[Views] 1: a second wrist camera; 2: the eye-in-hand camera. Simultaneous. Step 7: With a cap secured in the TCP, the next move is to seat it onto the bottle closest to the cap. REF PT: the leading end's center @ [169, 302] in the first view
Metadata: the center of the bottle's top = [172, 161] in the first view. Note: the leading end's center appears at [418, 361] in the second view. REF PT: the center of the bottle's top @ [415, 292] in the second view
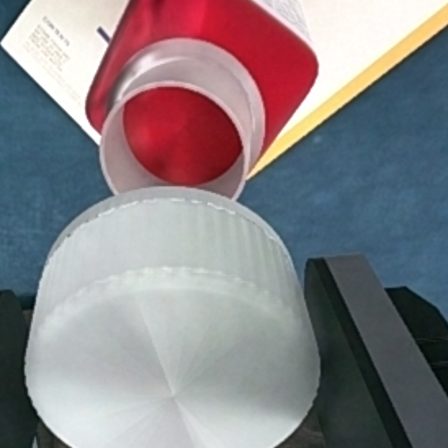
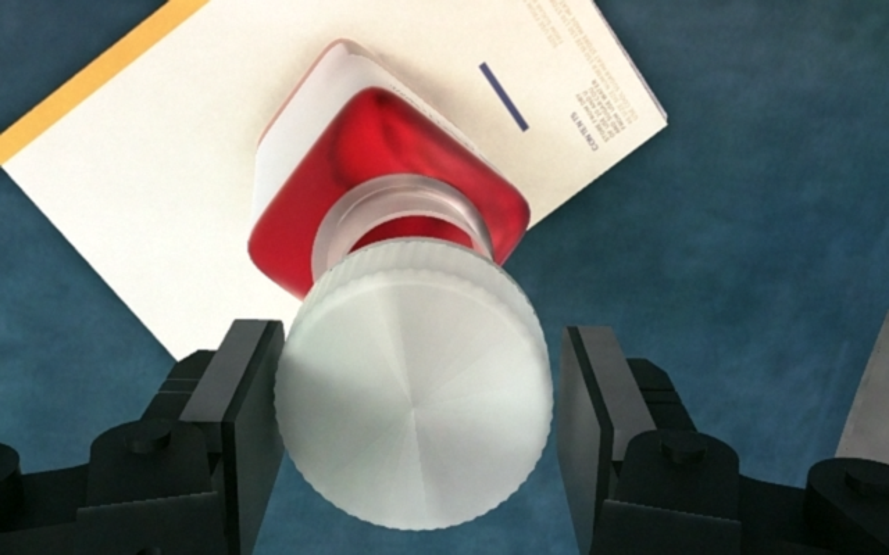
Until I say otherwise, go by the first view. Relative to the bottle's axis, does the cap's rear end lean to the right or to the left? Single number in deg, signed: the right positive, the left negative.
+9.5
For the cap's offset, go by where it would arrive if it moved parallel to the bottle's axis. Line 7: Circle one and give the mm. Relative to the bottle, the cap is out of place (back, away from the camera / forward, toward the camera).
Back, away from the camera, 1.9 mm
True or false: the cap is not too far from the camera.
False
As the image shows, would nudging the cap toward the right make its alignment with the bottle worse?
Yes
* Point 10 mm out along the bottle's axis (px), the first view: [166, 180]
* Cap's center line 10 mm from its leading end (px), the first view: [170, 344]
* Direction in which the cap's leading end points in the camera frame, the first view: [0.00, -0.64, 0.77]
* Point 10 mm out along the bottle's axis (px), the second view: [422, 308]
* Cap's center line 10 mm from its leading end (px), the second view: [416, 385]
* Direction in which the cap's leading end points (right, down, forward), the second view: [0.01, -0.28, 0.96]
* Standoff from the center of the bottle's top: 47.0 mm
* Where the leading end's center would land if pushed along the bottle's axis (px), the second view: [386, 272]
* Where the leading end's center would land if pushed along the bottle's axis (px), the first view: [200, 178]
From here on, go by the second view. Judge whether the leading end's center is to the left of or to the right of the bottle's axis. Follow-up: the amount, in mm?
4.0 mm left
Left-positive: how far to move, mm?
-4.0 mm
